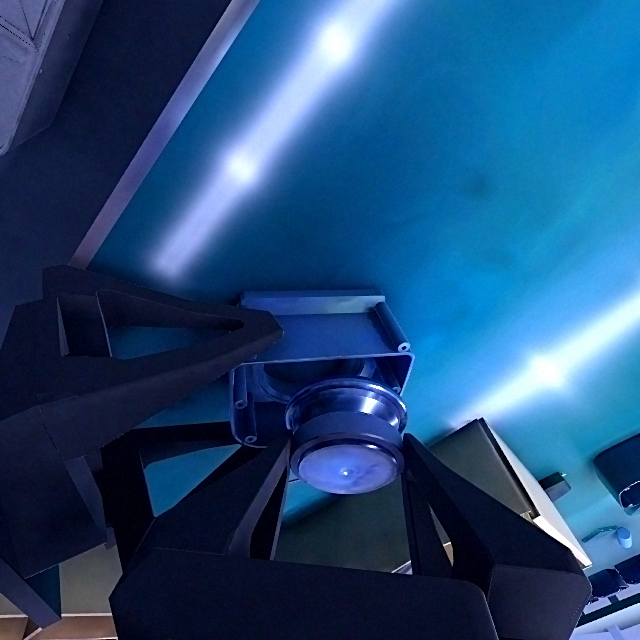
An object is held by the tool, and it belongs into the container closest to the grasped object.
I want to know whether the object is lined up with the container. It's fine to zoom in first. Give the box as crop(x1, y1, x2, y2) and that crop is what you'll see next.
crop(130, 210, 520, 600)
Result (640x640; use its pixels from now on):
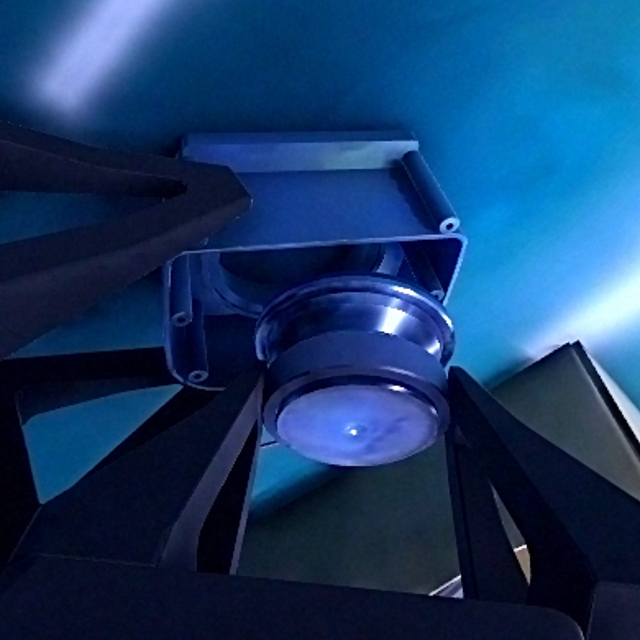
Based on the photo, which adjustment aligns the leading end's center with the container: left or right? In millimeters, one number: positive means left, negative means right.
9.4
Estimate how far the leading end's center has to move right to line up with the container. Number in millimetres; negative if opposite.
-9.4
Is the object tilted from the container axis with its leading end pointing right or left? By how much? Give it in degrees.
right, 13°
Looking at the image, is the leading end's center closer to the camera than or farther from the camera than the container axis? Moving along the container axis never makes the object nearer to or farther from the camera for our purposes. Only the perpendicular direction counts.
farther
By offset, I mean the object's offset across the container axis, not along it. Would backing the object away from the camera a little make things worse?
Yes
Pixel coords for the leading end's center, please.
(353, 336)
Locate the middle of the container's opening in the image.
(312, 319)
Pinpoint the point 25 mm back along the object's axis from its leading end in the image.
(356, 424)
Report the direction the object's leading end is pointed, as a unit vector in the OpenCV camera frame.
[0.02, -0.64, 0.77]
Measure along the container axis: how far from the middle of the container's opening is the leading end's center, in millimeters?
7.6 mm
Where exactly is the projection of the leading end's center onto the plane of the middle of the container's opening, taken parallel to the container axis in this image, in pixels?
(346, 313)
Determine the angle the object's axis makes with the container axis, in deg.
14°
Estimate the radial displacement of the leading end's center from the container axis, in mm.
9.6 mm
